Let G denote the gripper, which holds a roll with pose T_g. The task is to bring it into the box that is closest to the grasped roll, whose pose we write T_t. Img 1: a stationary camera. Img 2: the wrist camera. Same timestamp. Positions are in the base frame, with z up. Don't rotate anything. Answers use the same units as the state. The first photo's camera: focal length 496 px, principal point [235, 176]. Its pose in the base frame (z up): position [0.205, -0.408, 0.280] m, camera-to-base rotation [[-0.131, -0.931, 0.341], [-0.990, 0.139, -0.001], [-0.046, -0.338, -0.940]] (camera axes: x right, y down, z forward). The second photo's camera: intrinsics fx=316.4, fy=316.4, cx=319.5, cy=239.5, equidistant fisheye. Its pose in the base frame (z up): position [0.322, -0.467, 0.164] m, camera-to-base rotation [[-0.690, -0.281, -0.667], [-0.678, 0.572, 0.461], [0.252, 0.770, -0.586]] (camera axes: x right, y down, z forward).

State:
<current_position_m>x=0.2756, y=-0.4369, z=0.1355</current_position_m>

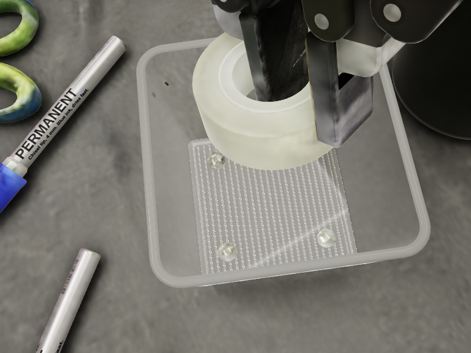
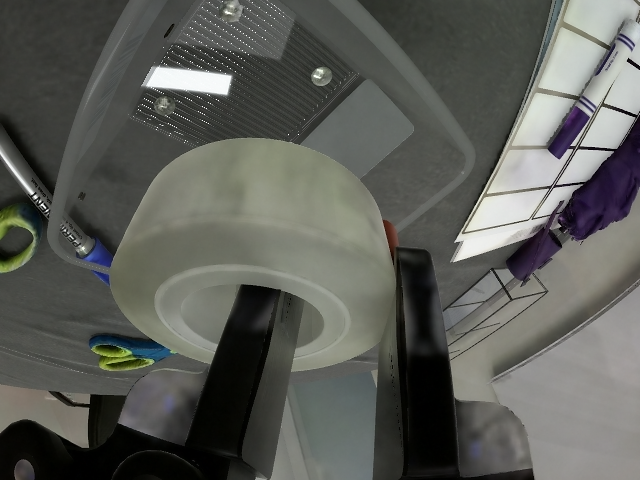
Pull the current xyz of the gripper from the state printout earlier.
x=0.2756, y=-0.4369, z=0.1355

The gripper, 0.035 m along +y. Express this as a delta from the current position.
x=0.0000, y=0.0350, z=0.0000
